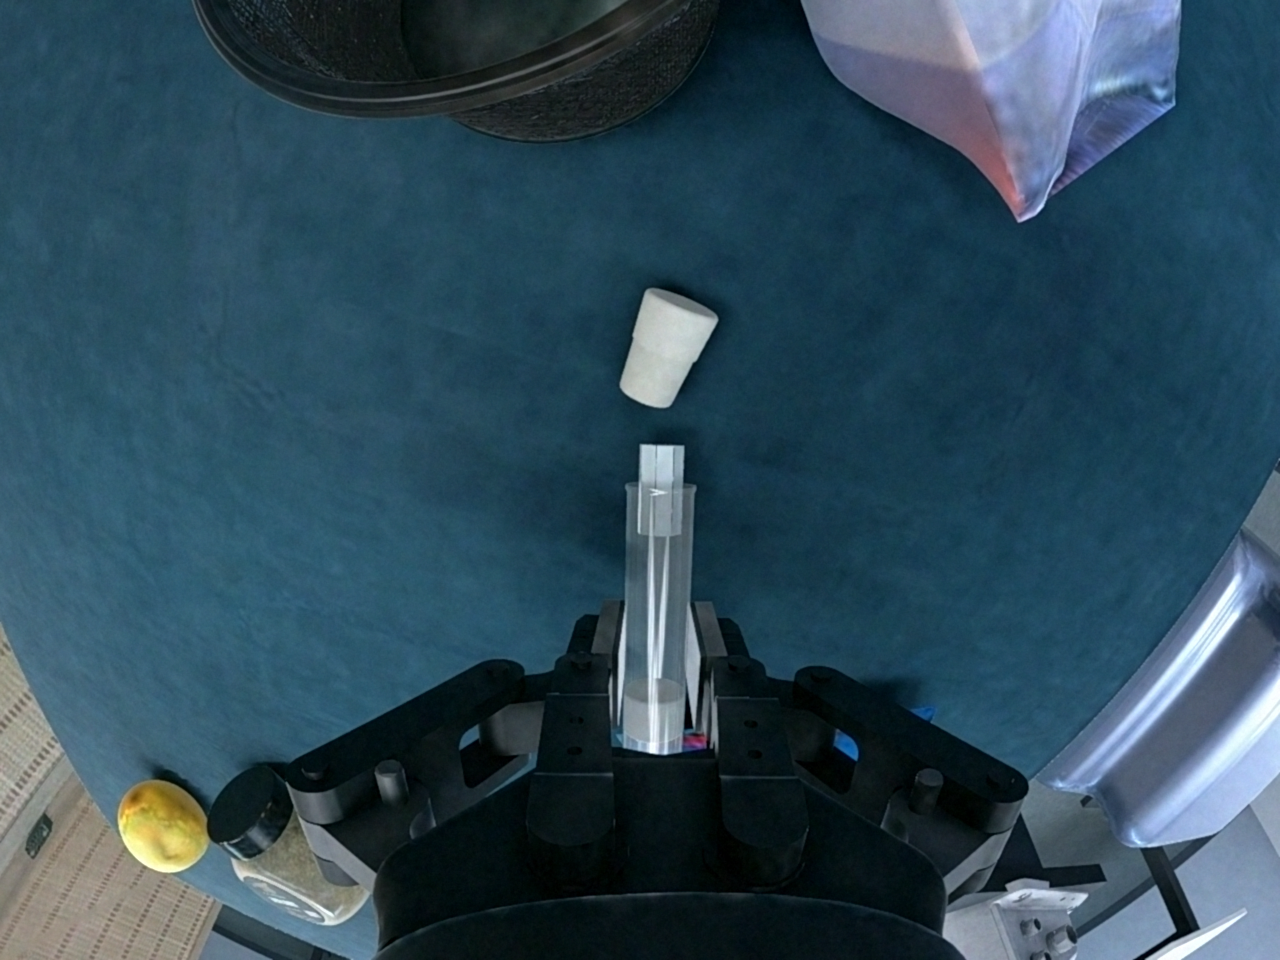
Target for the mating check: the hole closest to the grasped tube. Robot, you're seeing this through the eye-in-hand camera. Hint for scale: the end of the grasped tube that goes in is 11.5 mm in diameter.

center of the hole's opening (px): (645, 395)
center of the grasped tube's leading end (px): (661, 445)
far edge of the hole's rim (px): (648, 388)
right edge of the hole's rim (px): (667, 404)
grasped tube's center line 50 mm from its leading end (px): (656, 619)
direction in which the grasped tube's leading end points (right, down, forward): [0.02, -1.00, -0.09]
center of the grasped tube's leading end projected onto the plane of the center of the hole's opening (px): (678, 407)

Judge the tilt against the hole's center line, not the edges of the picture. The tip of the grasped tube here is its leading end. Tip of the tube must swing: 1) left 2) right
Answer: 2

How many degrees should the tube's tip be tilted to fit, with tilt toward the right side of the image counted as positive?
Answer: 21°

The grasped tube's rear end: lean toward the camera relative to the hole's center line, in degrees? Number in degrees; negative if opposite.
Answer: 21

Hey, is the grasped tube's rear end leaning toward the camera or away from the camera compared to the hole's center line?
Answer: toward
